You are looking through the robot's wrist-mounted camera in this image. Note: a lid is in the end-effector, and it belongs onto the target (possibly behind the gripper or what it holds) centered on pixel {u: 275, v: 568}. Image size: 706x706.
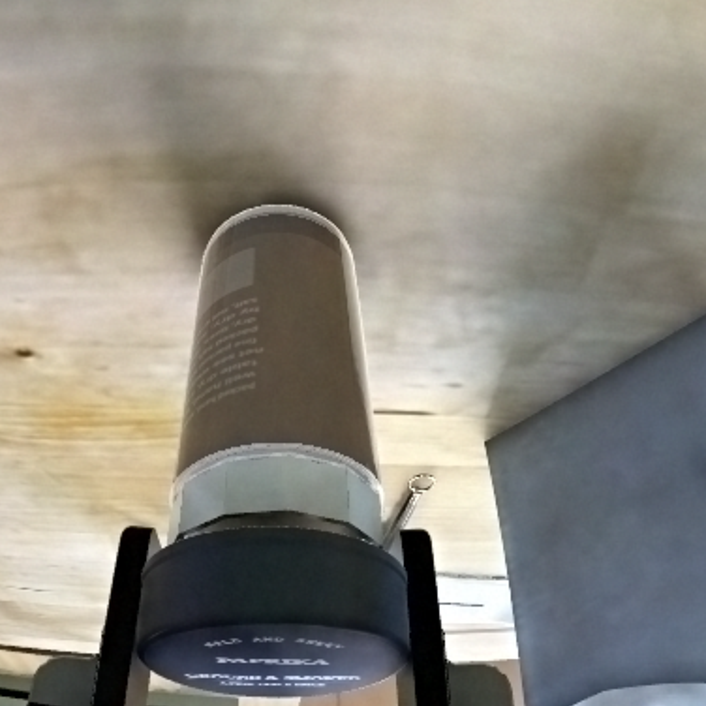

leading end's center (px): x=274, y=588
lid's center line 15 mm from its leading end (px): x=273, y=661
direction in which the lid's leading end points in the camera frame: [0.02, -0.81, 0.59]
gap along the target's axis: 6.8 mm
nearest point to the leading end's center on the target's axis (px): x=275, y=598
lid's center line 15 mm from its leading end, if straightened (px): x=272, y=660
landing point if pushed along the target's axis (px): x=275, y=558

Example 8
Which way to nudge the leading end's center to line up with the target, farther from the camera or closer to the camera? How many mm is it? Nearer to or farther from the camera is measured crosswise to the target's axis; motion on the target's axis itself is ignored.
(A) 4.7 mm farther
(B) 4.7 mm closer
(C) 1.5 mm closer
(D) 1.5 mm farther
A

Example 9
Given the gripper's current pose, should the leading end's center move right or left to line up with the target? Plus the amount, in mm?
right, 0.2 mm

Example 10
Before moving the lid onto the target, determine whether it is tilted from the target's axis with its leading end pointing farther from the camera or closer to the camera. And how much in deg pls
closer, 2°
